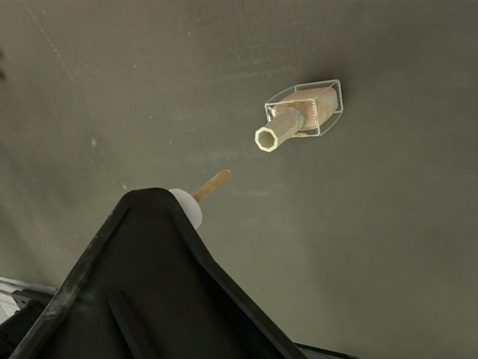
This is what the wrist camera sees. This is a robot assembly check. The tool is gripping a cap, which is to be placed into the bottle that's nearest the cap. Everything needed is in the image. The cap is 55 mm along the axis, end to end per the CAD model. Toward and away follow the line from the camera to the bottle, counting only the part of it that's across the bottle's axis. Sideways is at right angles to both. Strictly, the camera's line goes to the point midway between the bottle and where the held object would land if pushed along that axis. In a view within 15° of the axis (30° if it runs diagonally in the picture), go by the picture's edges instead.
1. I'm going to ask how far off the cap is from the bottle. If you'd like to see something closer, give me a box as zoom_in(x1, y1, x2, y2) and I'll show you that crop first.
zoom_in(180, 110, 330, 260)
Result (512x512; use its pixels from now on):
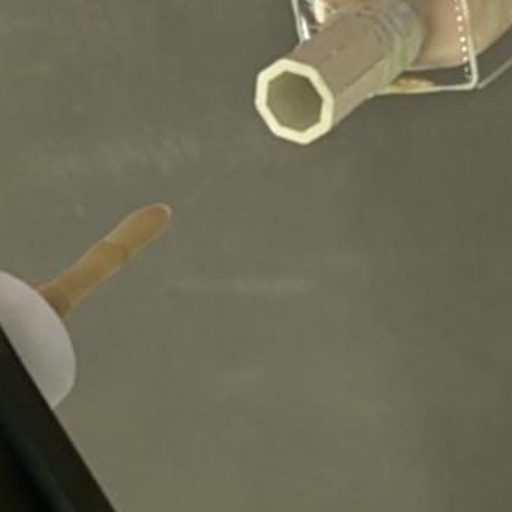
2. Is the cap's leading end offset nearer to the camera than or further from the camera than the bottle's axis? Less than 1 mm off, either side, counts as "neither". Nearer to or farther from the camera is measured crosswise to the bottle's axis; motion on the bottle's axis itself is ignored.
further
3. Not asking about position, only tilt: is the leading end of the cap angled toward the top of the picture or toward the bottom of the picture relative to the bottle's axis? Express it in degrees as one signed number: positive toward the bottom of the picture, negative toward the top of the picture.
-1
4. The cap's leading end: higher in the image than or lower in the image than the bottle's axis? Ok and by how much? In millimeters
0 mm
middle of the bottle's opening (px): (294, 101)
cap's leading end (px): (161, 210)
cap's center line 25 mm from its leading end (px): (23, 326)
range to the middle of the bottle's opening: 15.1 cm
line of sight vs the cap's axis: 43°
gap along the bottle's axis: 26 mm
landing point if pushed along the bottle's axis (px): (272, 122)
